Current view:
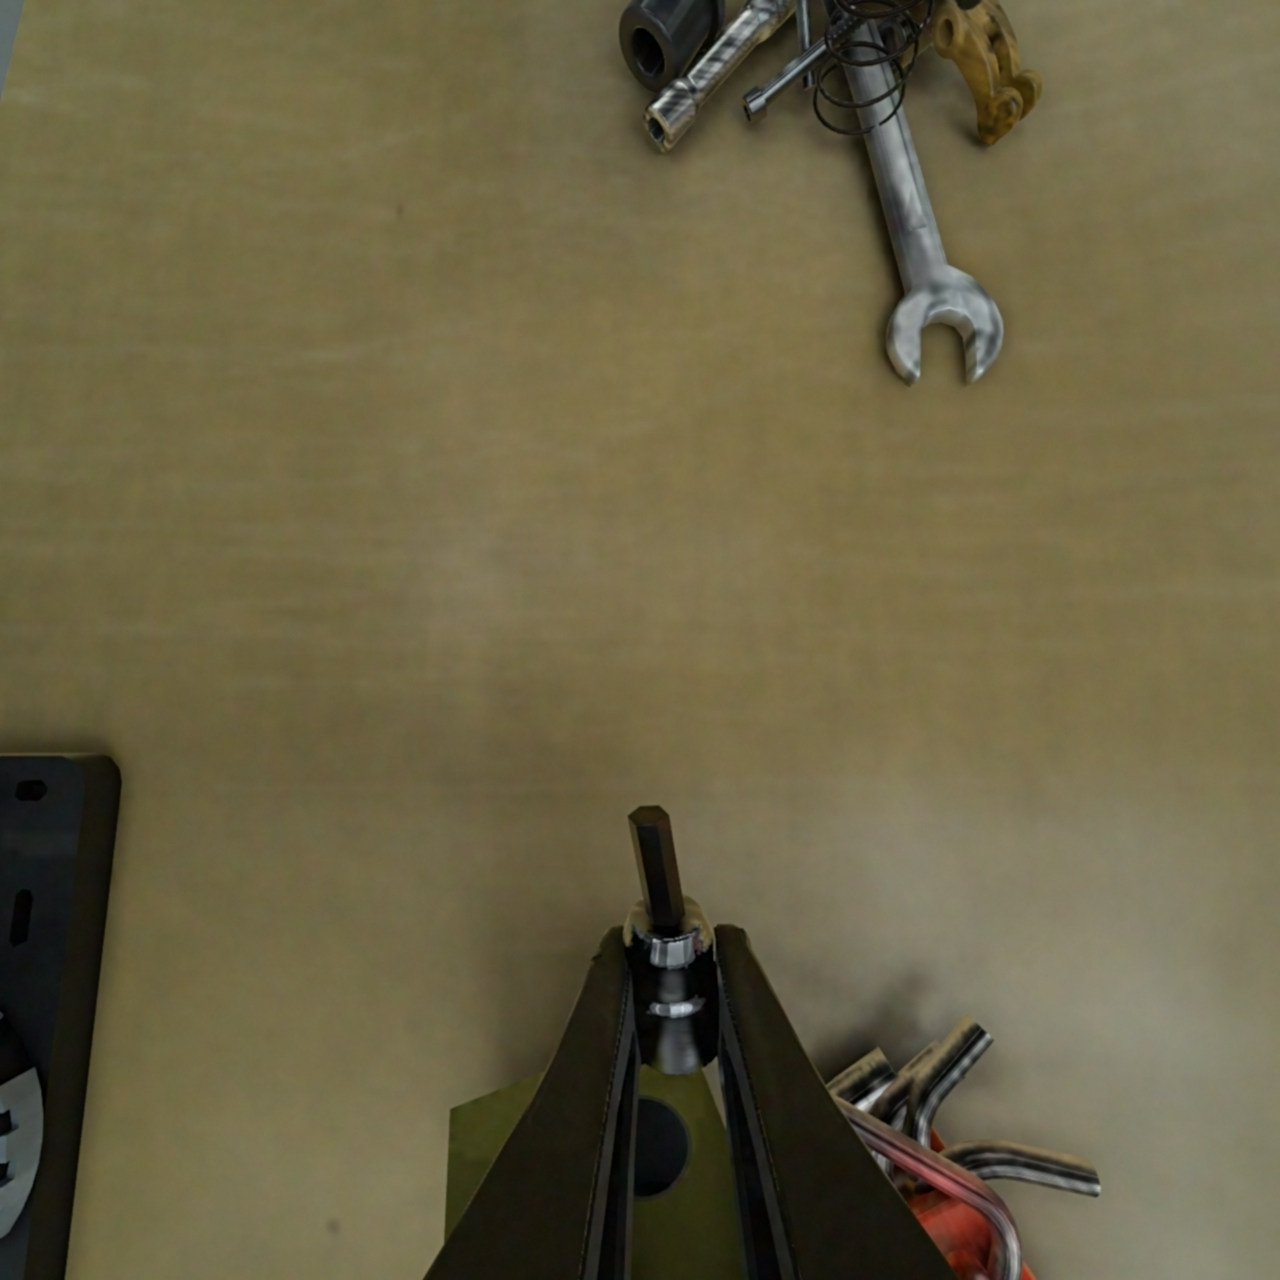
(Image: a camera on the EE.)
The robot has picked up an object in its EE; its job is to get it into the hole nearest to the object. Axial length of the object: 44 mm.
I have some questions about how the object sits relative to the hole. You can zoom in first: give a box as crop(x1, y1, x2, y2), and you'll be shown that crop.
crop(420, 690, 1010, 1280)
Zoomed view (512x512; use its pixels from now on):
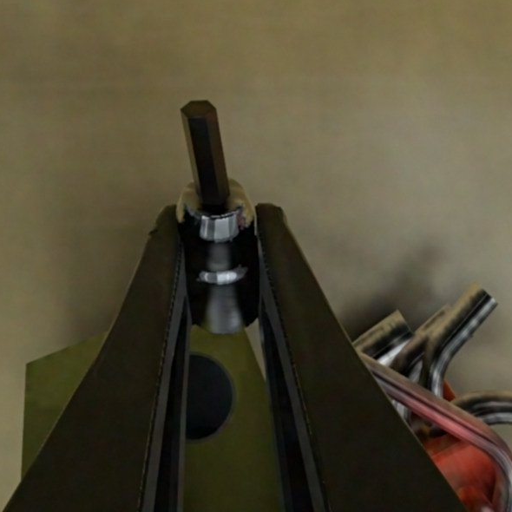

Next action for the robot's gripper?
Shift the object 9.0 mm to the left and 2.1 mm further from the camera. Then slide it straight in.

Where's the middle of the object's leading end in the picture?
x=221, y=297

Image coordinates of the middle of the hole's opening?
x=192, y=392

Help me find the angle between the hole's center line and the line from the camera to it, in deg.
29°

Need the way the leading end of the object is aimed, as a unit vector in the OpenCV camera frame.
[0.10, 0.95, 0.29]

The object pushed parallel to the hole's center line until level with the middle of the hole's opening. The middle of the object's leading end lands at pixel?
x=235, y=393
